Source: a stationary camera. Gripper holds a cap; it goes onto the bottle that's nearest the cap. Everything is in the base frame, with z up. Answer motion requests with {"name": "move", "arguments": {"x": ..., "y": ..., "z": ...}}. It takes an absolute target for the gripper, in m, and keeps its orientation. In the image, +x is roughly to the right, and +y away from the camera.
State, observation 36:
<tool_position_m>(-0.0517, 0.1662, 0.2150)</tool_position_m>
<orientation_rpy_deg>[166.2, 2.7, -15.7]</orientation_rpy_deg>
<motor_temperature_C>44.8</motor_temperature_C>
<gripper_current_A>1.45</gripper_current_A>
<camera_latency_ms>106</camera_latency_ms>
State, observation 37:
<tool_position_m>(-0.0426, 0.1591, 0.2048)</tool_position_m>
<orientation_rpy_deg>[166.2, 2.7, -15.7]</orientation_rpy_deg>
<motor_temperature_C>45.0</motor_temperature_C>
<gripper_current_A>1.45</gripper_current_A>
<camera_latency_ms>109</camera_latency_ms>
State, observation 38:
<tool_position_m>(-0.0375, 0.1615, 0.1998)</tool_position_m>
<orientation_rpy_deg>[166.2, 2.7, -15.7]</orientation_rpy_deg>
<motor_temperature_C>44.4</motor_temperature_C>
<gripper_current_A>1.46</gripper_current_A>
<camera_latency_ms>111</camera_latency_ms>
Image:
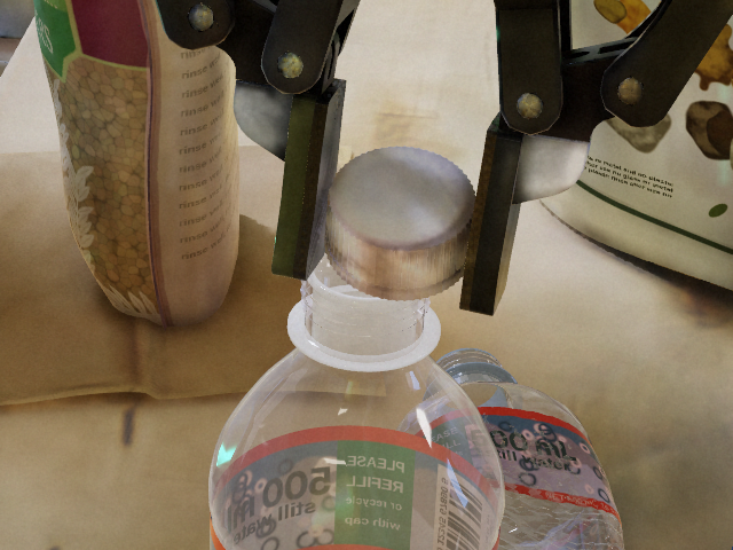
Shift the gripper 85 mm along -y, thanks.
{"name": "move", "arguments": {"x": -0.0375, "y": 0.0765, "z": 0.1998}}

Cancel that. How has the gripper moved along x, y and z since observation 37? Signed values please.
(0.0051, 0.0024, -0.0050)

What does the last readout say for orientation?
[166.2, 2.7, -15.7]

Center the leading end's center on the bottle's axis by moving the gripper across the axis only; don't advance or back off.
{"name": "move", "arguments": {"x": -0.0437, "y": 0.1640, "z": 0.1998}}
